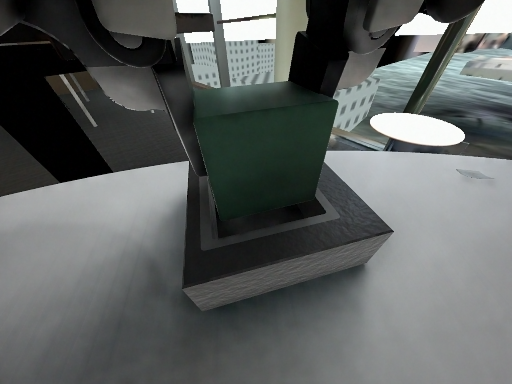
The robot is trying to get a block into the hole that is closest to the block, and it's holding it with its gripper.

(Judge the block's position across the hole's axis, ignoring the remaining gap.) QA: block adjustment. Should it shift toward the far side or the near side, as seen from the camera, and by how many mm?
Near side, 2.9 mm
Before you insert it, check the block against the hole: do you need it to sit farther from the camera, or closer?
Closer
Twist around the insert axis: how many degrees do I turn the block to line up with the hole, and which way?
2°, clockwise
